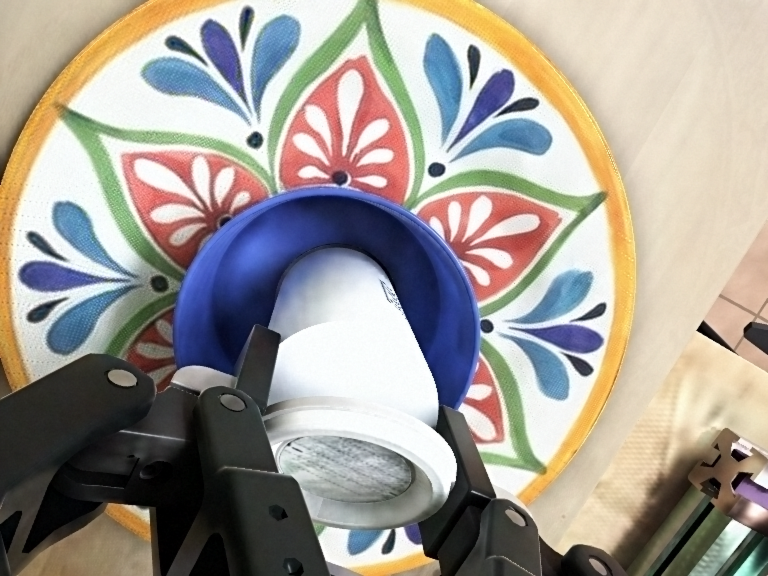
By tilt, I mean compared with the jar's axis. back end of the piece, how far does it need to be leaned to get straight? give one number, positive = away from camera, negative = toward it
-30°
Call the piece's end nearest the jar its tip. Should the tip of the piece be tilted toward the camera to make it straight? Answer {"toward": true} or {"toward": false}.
{"toward": false}
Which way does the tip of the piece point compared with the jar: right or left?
Right
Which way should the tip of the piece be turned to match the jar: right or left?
Left
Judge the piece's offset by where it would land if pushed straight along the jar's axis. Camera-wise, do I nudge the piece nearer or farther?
nearer
